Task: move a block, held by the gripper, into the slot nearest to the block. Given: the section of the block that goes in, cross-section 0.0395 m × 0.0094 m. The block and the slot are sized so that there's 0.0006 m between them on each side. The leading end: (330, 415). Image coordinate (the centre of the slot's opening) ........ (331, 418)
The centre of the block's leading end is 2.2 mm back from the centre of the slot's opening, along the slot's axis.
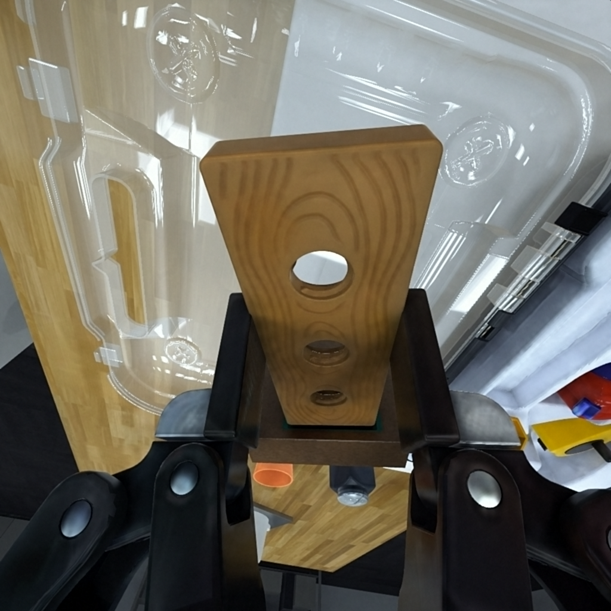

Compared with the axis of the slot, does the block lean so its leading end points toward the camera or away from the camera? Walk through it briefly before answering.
If it were straight, the block would be seen about 33° from end-on
It's seen about 22° from end-on
Its rear end leans 33 - 22 = 11° toward the camera, so its leading end points away from the camera
Answer: away
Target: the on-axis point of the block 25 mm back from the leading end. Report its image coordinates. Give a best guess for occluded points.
(328, 390)
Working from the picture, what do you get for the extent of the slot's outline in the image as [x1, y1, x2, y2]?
[287, 407, 377, 430]
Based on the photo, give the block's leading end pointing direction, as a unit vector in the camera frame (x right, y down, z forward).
[0.09, 0.69, 0.72]
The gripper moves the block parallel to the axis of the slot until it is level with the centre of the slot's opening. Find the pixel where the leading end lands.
(330, 418)
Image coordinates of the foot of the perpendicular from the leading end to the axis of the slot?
(331, 415)
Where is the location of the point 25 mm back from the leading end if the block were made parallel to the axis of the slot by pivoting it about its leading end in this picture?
(328, 380)
